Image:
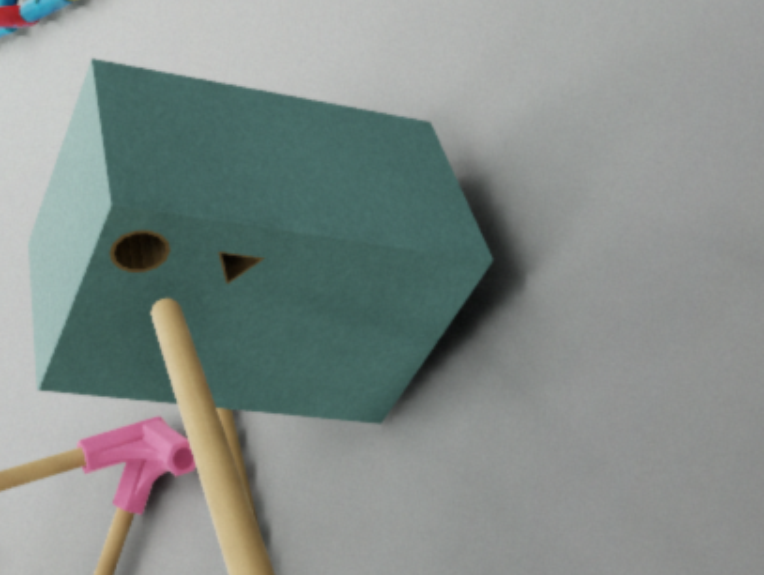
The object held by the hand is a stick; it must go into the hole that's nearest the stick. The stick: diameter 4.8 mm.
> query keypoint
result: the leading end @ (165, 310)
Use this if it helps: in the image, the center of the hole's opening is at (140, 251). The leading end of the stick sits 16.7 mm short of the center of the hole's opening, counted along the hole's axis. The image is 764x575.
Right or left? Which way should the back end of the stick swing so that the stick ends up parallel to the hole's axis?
left

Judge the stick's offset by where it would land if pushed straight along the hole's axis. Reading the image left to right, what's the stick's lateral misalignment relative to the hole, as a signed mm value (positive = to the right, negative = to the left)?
+3 mm

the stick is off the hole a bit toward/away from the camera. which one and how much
toward, 3 mm

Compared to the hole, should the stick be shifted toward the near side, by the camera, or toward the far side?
Toward the far side, 3 mm.

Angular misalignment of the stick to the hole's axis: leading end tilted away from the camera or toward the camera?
away

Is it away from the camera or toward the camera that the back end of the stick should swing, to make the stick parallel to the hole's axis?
away

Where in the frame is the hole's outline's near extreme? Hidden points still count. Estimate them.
(137, 233)

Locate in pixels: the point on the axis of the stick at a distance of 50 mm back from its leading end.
(229, 508)

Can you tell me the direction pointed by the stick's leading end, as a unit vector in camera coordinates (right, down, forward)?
[-0.16, -0.35, 0.92]

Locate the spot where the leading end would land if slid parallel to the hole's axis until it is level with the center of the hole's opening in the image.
(153, 235)

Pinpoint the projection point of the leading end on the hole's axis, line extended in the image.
(151, 327)
